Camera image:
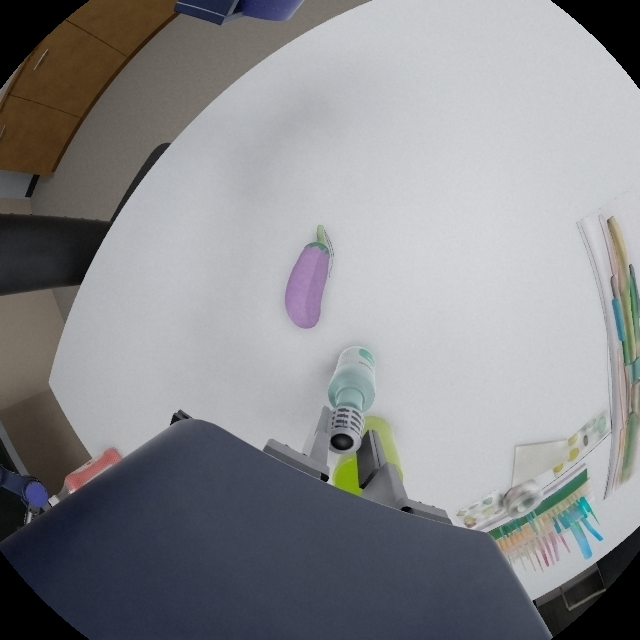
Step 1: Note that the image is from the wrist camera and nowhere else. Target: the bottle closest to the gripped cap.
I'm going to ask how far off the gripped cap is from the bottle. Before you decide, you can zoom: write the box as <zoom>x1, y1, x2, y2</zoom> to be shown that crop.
<zoom>300, 360, 400, 460</zoom>
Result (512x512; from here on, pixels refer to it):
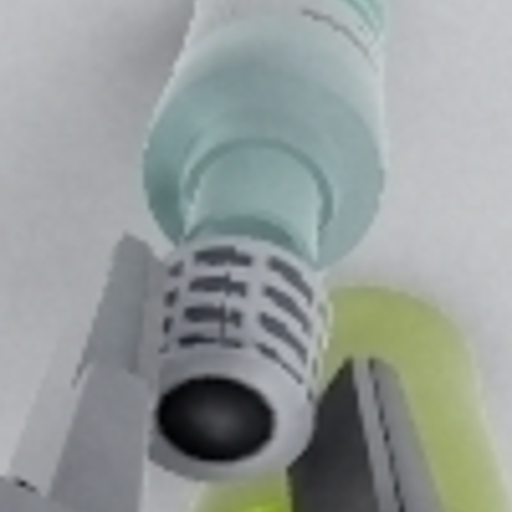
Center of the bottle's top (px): [245, 267]
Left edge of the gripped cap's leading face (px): [139, 296]
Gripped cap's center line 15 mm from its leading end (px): [222, 380]
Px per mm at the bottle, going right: 6.8
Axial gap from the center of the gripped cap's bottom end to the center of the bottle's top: 7.9 mm
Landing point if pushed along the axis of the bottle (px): [239, 286]

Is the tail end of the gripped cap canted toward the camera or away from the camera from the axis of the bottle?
Away

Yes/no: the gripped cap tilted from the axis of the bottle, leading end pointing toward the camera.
Yes

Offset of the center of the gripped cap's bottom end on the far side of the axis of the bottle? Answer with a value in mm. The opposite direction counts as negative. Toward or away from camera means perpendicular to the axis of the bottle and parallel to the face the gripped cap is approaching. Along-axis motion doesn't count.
3.4

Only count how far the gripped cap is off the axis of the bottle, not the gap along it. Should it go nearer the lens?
Yes
